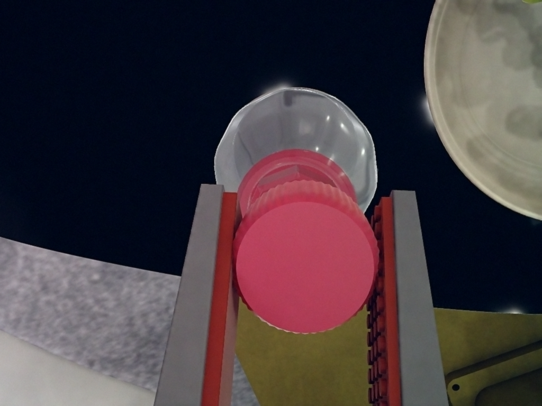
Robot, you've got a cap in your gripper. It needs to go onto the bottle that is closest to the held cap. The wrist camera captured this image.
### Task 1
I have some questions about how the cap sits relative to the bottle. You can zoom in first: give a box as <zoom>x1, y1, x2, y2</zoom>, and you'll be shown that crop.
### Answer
<zoom>200, 110, 440, 350</zoom>
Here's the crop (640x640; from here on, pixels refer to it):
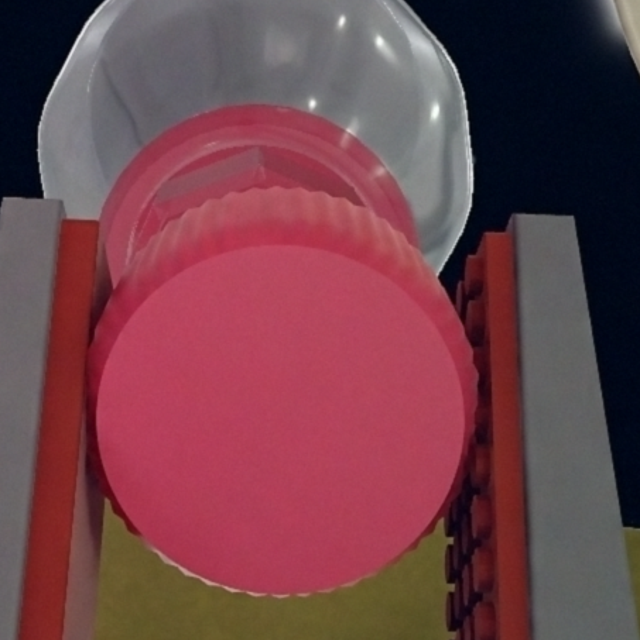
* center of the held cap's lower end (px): (278, 363)
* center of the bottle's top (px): (255, 309)
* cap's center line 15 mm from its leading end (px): (278, 420)
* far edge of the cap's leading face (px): (283, 532)
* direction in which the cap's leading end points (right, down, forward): [0.06, -0.20, 0.98]
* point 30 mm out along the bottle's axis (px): (256, 421)
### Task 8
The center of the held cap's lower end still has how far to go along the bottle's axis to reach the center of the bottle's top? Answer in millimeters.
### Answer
Can't tell exactly when looking along the axis: probably 0 to 7 mm. A side view would settle it.
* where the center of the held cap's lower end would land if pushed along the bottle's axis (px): (277, 351)
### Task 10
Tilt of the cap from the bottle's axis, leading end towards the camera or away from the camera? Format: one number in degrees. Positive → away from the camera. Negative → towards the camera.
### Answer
0
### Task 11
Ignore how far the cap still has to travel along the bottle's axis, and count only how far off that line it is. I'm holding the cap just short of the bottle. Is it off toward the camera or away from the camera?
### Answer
It's off away from the camera.
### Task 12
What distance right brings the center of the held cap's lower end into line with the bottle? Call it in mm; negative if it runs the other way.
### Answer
-1.7
